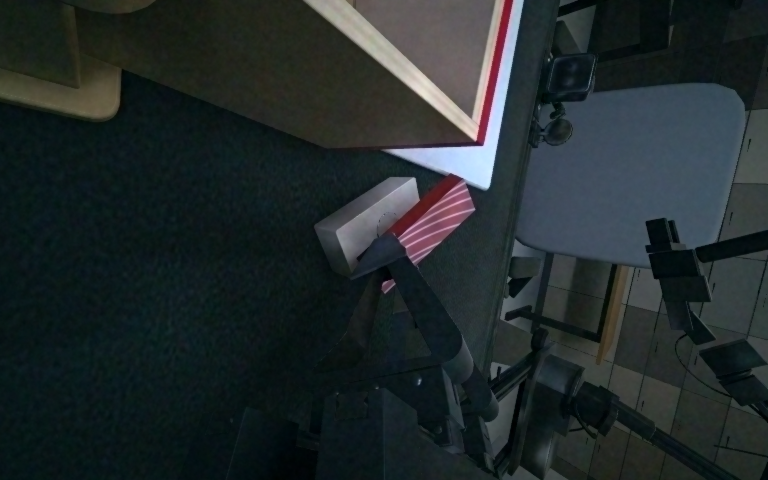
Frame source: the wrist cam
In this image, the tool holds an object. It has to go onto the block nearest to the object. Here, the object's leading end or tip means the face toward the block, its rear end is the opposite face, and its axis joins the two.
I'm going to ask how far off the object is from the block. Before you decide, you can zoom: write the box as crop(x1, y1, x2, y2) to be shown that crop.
crop(230, 120, 470, 360)
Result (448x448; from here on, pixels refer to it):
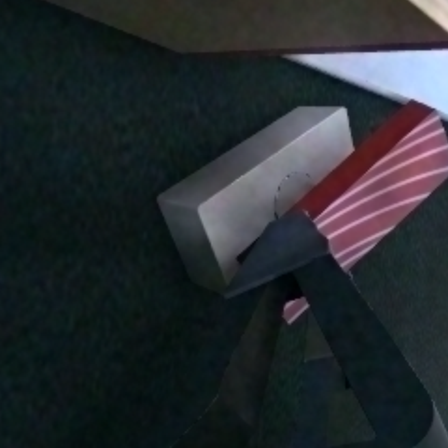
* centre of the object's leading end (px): [343, 202]
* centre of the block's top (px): [295, 199]
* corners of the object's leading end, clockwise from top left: [234, 258], [413, 97], [434, 155], [274, 305]
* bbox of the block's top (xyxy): [195, 105, 367, 305]
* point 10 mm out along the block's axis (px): [317, 203]
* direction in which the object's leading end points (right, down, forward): [-0.52, -0.38, 0.76]
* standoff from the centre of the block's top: 18 mm
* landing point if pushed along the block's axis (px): [302, 195]
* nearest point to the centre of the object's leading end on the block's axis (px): [335, 206]

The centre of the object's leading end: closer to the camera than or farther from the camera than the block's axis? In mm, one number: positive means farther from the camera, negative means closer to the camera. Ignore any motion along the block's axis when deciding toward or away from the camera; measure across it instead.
+3

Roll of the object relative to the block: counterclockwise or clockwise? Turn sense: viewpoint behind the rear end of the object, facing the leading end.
counterclockwise

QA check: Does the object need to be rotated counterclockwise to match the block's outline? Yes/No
No

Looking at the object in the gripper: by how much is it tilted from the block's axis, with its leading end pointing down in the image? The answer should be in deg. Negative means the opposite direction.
-14

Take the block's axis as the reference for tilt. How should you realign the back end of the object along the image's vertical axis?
Tilt it up

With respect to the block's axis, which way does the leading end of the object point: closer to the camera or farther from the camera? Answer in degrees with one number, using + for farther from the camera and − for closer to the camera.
+9

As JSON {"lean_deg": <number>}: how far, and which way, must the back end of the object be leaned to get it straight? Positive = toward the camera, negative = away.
{"lean_deg": -9}
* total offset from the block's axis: 4 mm
